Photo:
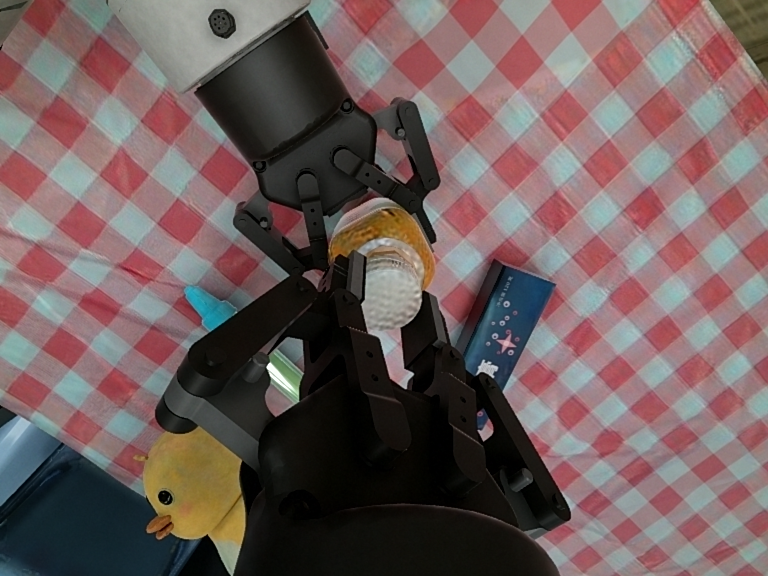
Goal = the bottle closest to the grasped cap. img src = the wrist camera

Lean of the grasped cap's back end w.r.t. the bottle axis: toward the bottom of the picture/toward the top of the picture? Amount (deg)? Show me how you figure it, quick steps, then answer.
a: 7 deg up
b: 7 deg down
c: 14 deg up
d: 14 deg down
Leading end at (382,287)
10 mm back along its center line: (384,297)
If it were straight, that would be at (383,292)
The difference has a component of 5.2 px toward the bottom of the picture
At about 2.05 px/mm, that's 5.2 / 2.05 = 2.5 mm
Its back end leans asin(2.5 / 10) = 14° that way, so its leading end points toward the top of the picture
So: d

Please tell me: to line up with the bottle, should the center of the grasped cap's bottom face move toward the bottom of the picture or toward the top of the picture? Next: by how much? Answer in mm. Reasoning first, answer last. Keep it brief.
Leading end at (382,287), bottle at (387,281)
Gap along the axis ≈ 10.3 mm
Pushed straight on, it lands at (381,282)
Its miss has a component of 0.6 px toward the bottom of the picture
Scale that way ≈ 1.88 px/mm
Offset = 0.6 / 1.88 = 0.3 mm
So: 0.3 mm up

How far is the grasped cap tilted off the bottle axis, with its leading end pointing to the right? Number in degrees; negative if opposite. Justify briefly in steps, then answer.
Leading end at (382,287)
10 mm back along its center line: (384,297)
If it were straight, that would be at (383,292)
The difference has a component of 0.4 px to the right
At about 2.13 px/mm, that's 0.4 / 2.13 = 0.2 mm
Its back end leans asin(0.2 / 10) = 1° that way, so its leading end points to the left
So: -1

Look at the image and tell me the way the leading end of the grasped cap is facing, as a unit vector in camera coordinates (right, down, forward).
[-0.08, -0.50, 0.87]
